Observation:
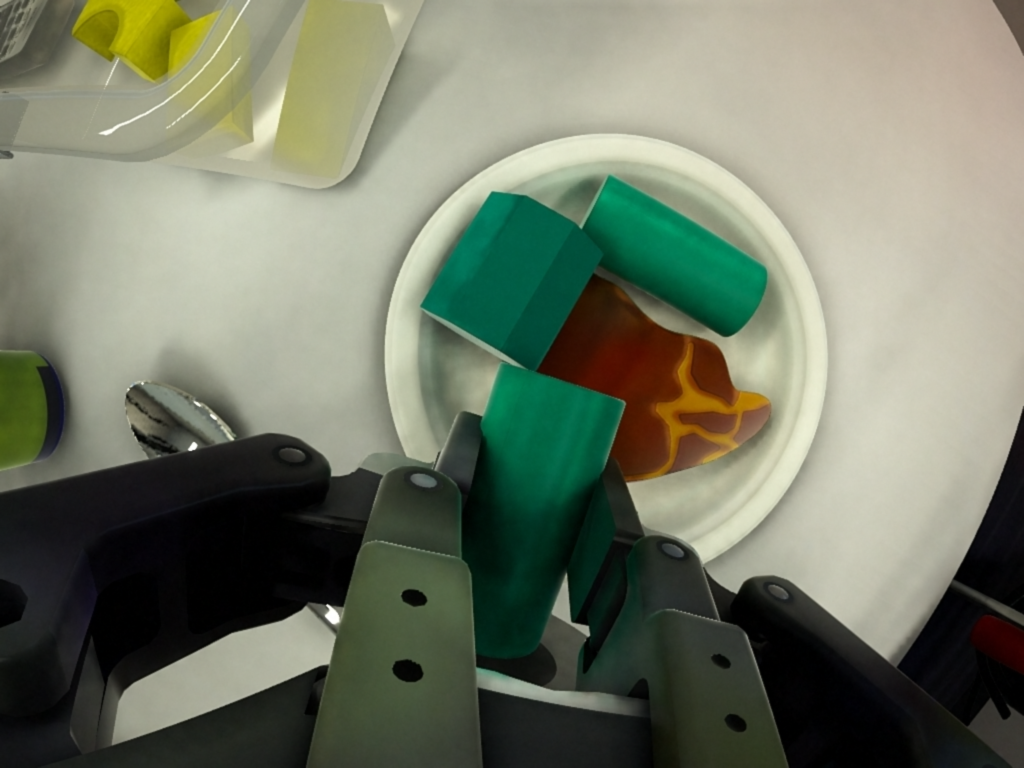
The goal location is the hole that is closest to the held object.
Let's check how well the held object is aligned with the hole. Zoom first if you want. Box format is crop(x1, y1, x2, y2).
crop(220, 218, 770, 768)
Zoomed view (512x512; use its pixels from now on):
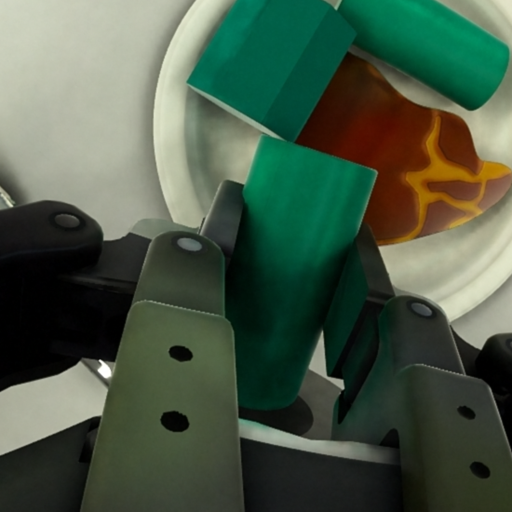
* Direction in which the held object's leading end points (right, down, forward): [-0.31, 0.95, 0.03]
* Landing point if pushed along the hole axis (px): (237, 393)
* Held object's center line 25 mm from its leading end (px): (273, 291)
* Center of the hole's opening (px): (254, 401)
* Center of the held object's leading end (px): (243, 379)
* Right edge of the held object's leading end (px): (296, 396)
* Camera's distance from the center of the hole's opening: 12.8 cm
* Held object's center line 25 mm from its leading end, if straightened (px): (274, 291)

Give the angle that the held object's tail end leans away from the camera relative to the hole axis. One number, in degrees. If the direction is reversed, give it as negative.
0
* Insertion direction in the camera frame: [-0.31, 0.95, 0.03]
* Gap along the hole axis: 5 mm
